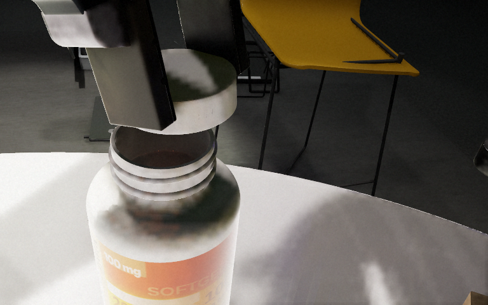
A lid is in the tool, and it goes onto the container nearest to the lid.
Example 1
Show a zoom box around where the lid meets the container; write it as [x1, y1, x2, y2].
[60, 0, 290, 230]
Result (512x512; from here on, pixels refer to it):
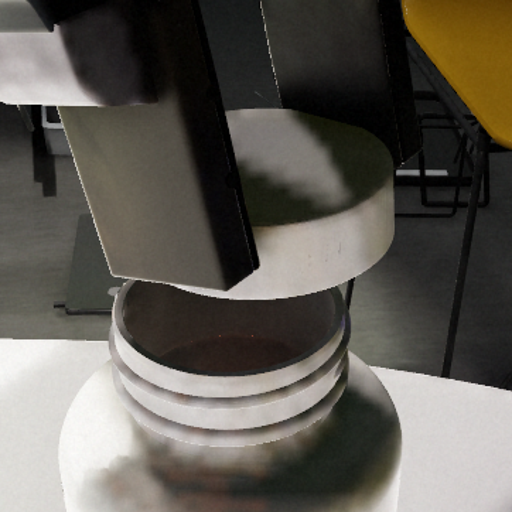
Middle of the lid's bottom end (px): (263, 228)
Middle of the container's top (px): (229, 304)
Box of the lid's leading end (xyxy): [128, 169, 394, 300]
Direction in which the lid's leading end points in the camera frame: [-0.02, 0.82, 0.58]
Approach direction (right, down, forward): [-0.08, 0.79, 0.61]
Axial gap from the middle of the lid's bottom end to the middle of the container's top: 9.3 mm
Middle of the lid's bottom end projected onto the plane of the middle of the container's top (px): (263, 279)
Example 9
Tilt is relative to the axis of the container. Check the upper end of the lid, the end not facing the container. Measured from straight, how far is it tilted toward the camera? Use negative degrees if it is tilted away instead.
-3°
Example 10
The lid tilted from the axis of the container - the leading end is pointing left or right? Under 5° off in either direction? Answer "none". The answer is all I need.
none
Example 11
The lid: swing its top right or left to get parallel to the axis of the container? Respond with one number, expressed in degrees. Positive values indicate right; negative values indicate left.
3
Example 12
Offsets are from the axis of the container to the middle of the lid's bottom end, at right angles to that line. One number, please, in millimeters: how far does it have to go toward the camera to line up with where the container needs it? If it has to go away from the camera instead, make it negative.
+6.7 mm
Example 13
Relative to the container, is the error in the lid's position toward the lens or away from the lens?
Away from the lens
